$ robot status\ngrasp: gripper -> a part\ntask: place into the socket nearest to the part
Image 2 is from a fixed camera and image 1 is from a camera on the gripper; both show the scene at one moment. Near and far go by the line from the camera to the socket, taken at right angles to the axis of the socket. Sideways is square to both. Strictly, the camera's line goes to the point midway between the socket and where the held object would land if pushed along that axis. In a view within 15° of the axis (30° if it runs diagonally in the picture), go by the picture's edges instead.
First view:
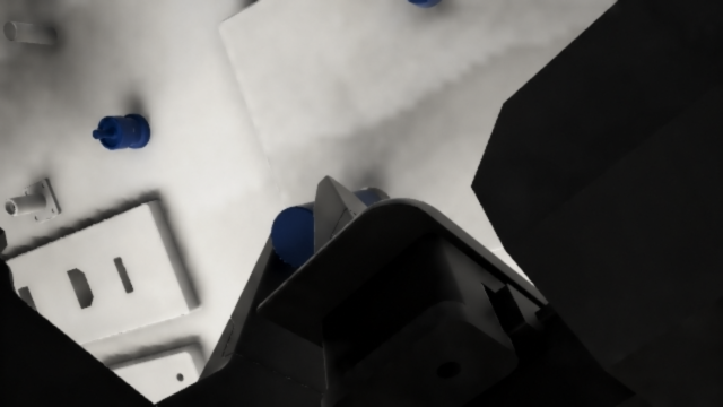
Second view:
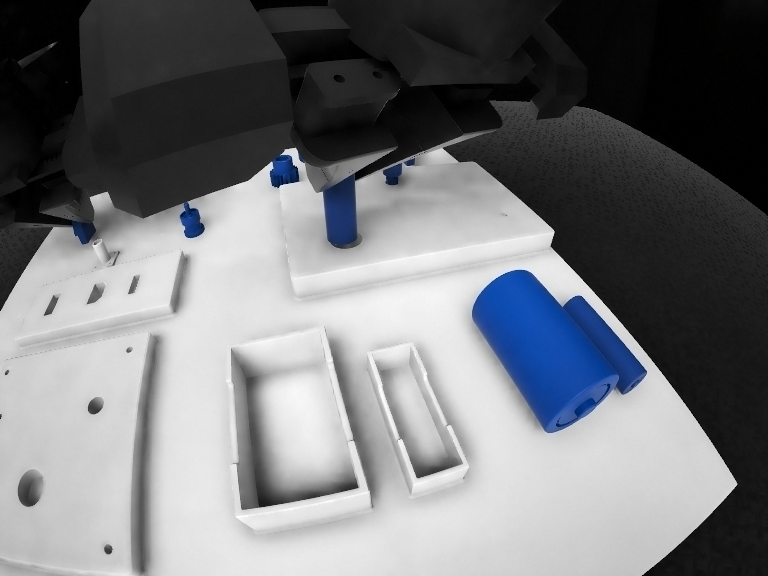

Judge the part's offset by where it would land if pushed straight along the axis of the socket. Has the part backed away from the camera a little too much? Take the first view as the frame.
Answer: Yes
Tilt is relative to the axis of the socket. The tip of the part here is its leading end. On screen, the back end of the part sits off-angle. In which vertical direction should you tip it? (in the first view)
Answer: Down
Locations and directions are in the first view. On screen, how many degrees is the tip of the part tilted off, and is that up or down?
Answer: 3.7°, down
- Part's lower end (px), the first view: [364, 213]
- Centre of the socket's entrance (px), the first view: [371, 211]
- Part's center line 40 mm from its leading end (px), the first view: [313, 231]
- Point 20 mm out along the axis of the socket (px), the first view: [349, 224]
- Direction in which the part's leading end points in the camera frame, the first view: [0.36, -0.11, 0.93]
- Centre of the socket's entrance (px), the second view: [346, 239]
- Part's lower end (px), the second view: [342, 237]
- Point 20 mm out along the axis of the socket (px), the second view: [343, 205]
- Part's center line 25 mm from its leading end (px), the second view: [339, 193]
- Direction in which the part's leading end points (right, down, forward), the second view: [0.01, 0.79, 0.61]
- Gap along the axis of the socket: 1.1 mm
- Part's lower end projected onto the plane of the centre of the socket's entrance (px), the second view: [342, 239]
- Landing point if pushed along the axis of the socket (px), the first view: [366, 212]
